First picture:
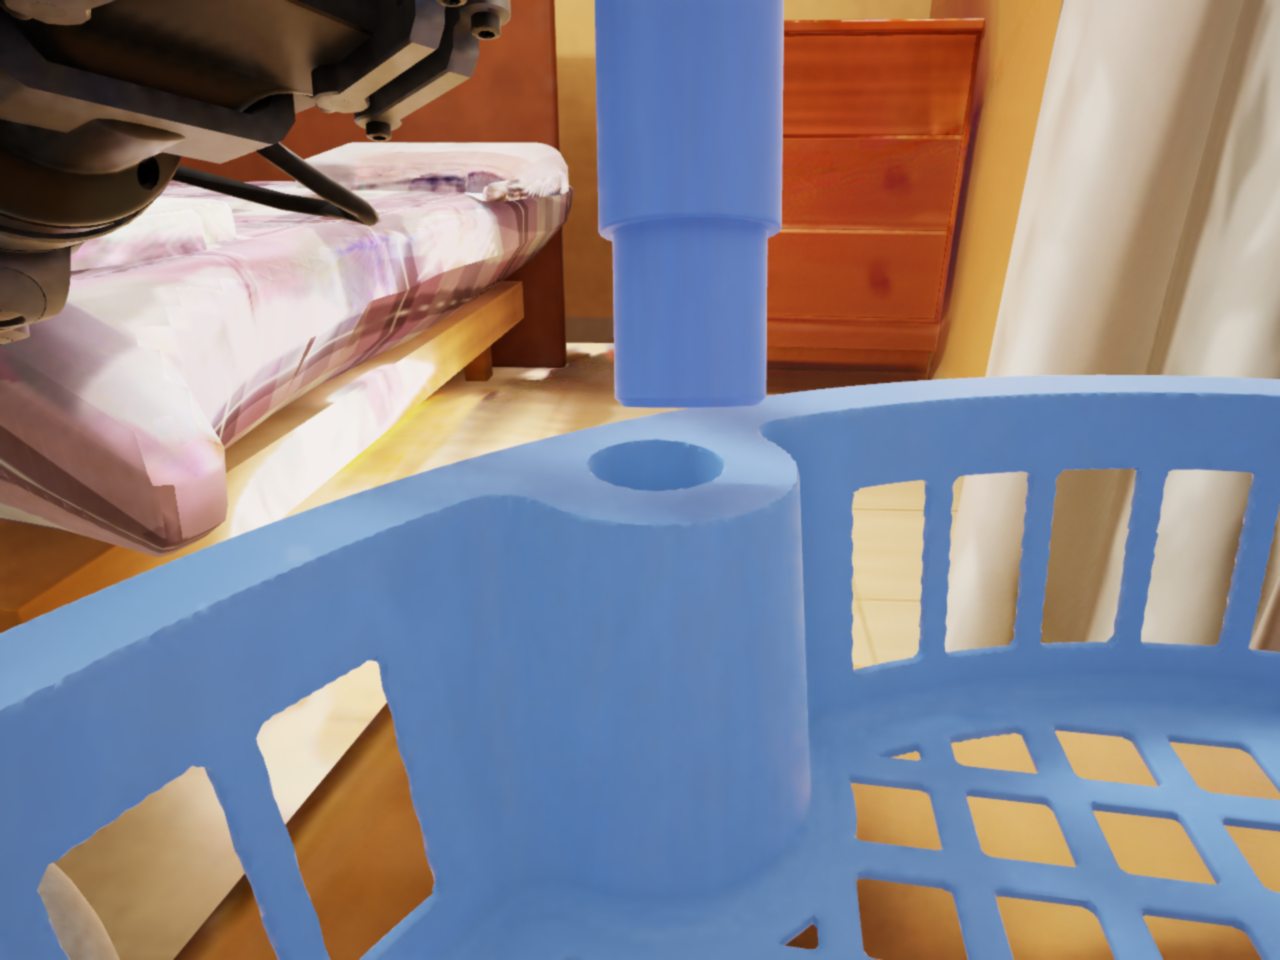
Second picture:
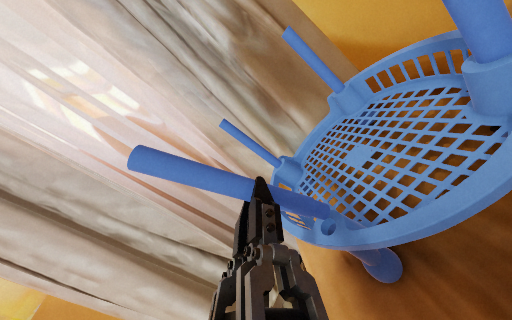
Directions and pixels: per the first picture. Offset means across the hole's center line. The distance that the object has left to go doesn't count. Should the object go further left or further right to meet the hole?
left
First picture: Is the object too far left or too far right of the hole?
right
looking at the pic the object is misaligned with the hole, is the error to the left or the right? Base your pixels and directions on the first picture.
to the right
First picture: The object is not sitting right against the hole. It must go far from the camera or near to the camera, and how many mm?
Far from the camera, by 11 mm.
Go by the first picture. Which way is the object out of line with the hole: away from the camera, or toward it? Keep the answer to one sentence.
It is out of line toward the camera.
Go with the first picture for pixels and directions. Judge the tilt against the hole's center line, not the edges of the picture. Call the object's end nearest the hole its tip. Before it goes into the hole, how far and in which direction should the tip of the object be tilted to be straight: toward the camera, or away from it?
16° away from the camera
